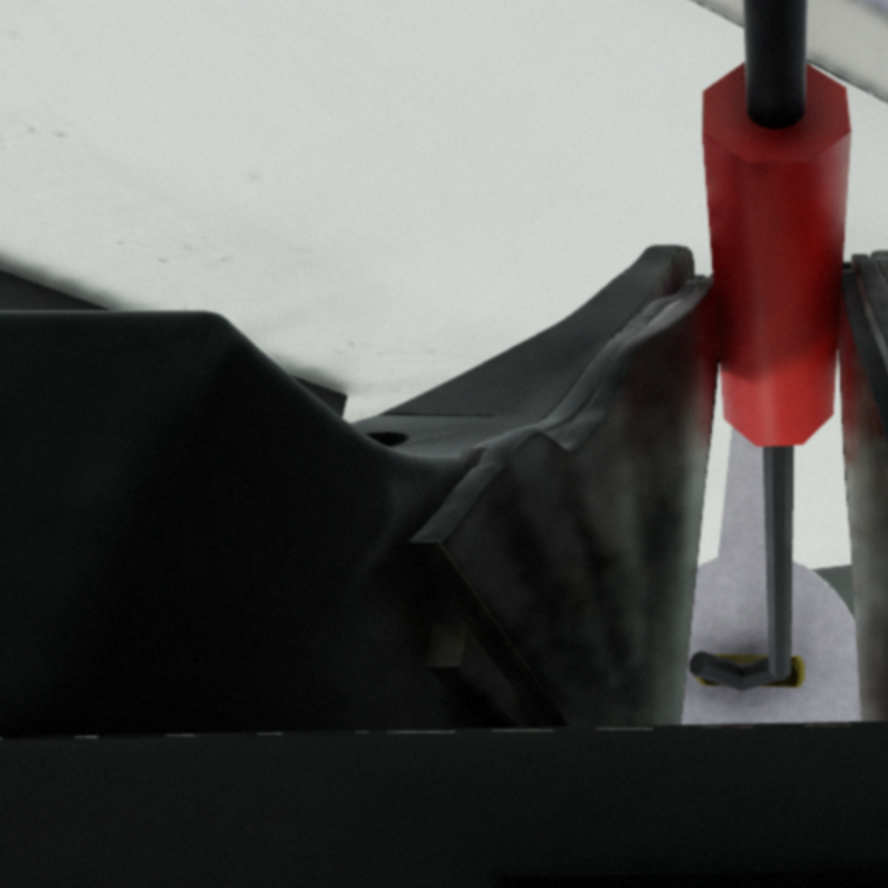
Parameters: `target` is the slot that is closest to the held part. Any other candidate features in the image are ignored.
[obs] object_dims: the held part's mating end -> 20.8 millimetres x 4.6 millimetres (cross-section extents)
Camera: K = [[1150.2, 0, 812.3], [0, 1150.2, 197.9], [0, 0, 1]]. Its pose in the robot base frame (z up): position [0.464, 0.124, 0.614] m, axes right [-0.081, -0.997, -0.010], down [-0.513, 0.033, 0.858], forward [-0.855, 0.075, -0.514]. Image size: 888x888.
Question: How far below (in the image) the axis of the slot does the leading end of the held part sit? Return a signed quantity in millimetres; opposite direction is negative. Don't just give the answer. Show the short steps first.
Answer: Leading end at (743, 681), slot at (749, 670)
Gap along the axis ≈ 4.4 mm
Pushed straight in, it lands at (743, 684)
Its miss has a component of 14.3 px toward the bottom of the picture
Scale that way ≈ 4.96 px/mm
Offset = 14.3 / 4.96 = 2.9 mm
=> 2.9
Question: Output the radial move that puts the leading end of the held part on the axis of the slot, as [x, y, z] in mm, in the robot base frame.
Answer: [-0.2, -1.2, -2.9]
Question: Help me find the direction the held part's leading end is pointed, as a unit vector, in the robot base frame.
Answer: [-0.98, 0.10, 0.18]
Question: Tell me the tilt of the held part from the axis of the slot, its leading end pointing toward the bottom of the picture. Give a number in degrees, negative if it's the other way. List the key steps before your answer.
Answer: Leading end at (743, 681)
50 mm back along its center line: (736, 586)
If it were straight, that would be at (747, 638)
The difference has a component of 52.5 px toward the top of the picture
At about 5.88 px/mm, that's 52.5 / 5.88 = 8.9 mm
Its back end leans asin(8.9 / 50) = 10° that way, so its leading end points toward the bottom of the picture
=> 10
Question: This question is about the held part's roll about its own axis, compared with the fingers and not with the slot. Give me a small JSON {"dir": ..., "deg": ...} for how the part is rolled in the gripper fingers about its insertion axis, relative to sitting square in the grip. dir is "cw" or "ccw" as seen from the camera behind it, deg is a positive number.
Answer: {"dir": "ccw", "deg": 3}
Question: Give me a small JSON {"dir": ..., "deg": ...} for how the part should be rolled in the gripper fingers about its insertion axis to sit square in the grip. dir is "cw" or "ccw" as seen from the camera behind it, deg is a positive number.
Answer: {"dir": "cw", "deg": 3}
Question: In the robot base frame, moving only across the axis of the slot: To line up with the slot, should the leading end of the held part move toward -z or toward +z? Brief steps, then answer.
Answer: Move to the right ≈ 1.3 mm, along [-0.14, -0.99, -0.01]
Move toward the bottom of the picture ≈ -2.9 mm, along [0.00, -0.01, 1.00]
z: 1.3 × -0.01 + -2.9 × 1.0 = -2.9 mm
=> -z
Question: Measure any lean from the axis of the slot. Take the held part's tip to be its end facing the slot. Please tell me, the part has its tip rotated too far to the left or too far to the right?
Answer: Too far to the right.
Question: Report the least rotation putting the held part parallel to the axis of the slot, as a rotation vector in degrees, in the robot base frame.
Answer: [-1, -10, -3]
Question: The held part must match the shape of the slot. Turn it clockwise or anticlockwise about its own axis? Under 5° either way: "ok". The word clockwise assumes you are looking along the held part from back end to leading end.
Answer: ok
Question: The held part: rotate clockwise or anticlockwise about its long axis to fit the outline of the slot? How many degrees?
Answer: 3° clockwise
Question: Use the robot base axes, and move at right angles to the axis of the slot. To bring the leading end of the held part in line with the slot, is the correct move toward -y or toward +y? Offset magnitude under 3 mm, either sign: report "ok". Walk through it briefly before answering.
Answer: Move to the right ≈ 1.3 mm, along [-0.14, -0.99, -0.01]
Move toward the bottom of the picture ≈ -2.9 mm, along [0.00, -0.01, 1.00]
y: 1.3 × -0.99 + -2.9 × -0.01 = -1.3 mm
=> ok
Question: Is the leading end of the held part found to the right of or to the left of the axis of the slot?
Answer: Left
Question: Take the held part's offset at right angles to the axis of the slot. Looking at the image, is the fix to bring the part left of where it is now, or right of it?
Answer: The fix is to bring it right.
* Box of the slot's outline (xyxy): [698, 655, 800, 686]
